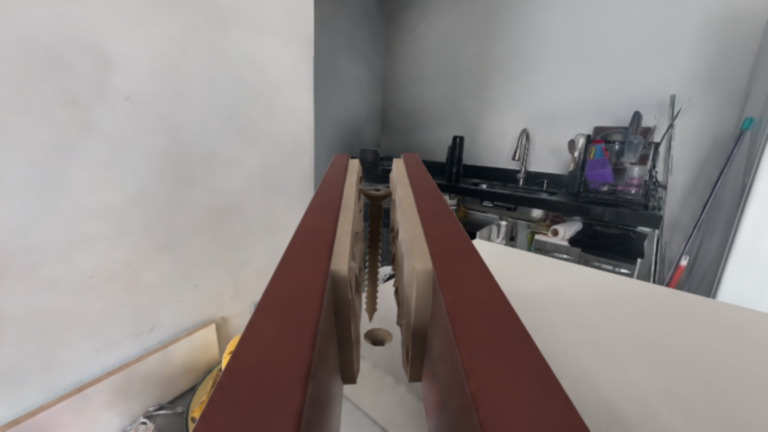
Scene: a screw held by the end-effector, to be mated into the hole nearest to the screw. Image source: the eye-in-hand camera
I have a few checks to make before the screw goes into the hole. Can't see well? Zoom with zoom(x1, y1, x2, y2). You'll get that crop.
zoom(270, 210, 440, 380)
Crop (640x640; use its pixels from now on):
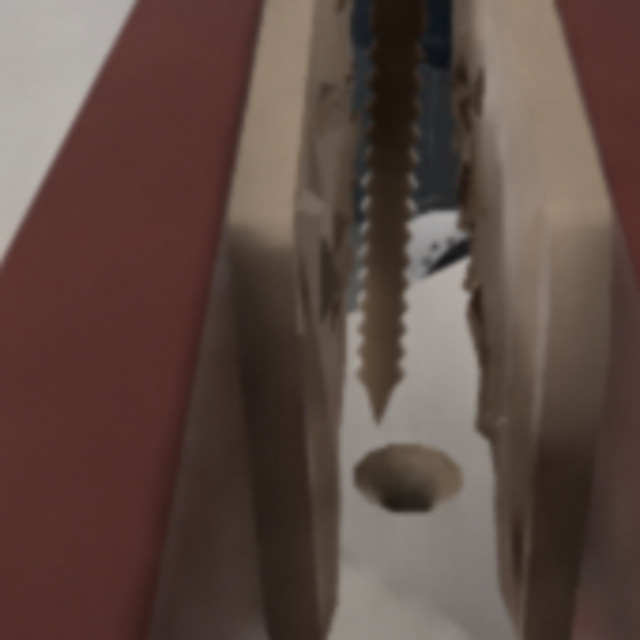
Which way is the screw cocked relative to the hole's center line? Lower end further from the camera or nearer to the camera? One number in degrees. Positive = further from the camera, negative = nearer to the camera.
+6
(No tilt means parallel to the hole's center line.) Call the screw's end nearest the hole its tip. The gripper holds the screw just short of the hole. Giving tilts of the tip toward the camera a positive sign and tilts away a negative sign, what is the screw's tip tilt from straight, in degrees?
-6°
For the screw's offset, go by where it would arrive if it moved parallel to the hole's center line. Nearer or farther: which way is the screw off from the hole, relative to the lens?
Farther
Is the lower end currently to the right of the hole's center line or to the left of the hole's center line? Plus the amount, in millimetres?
Left, 2.4 mm
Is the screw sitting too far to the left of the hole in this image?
Yes
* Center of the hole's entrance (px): (408, 476)
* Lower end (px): (377, 428)
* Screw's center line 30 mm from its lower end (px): (397, 29)
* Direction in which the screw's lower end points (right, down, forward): [-0.06, 0.94, 0.33]
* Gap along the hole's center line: 2.6 mm
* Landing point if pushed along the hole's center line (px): (375, 460)
